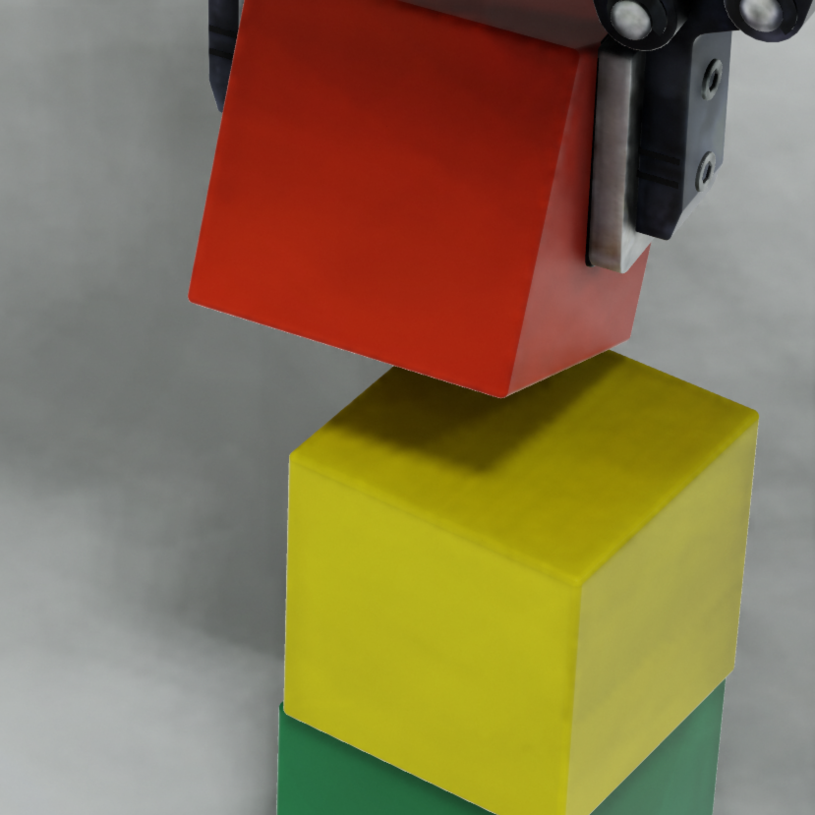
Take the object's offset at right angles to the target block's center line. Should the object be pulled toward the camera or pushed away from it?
pulled
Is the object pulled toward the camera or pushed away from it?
pushed
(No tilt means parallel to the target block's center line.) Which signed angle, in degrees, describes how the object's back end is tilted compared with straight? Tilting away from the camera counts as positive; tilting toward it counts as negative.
+21.3°
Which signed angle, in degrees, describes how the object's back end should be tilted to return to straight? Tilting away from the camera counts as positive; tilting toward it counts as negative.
-21.3°
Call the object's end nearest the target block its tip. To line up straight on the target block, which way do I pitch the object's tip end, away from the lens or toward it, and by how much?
Away from the lens, 21.3°
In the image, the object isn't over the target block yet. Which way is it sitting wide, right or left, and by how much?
Left, 17.0 mm
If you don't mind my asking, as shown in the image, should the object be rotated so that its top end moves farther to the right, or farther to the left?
Its top end should move 8.7° farther to the left.
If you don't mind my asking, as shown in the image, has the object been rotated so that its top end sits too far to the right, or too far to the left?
Its top end sits 8.7° too far to the right.
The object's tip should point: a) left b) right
b
